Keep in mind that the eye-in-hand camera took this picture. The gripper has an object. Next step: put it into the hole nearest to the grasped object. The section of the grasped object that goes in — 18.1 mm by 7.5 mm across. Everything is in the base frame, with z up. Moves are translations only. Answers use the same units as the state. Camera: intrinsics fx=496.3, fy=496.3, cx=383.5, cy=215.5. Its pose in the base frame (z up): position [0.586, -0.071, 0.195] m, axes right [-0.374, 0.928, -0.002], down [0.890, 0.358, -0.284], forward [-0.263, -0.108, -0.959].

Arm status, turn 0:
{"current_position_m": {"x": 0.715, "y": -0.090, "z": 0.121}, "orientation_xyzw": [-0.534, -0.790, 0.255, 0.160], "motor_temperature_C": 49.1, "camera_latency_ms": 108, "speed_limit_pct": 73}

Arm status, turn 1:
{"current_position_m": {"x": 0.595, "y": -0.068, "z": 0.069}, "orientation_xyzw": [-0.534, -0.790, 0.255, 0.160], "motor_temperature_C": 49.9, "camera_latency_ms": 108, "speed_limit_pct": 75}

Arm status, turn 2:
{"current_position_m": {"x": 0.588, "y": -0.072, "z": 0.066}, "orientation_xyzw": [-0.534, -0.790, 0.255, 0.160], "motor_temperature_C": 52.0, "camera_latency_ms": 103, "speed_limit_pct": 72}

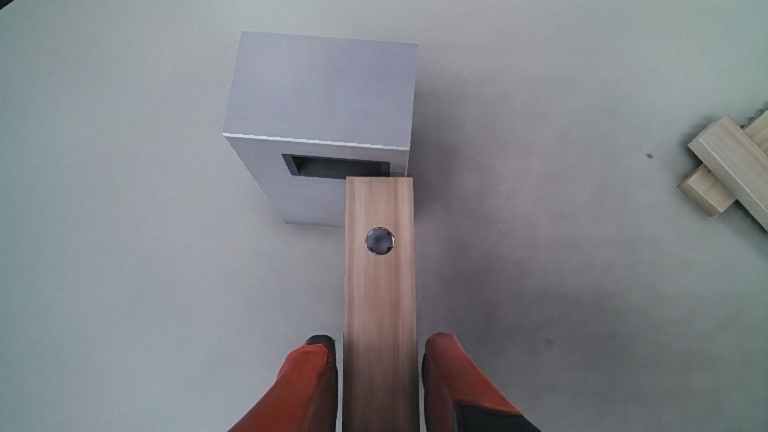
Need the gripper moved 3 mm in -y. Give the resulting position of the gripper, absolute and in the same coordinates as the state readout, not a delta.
{"x": 0.588, "y": -0.075, "z": 0.066}
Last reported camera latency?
103 ms
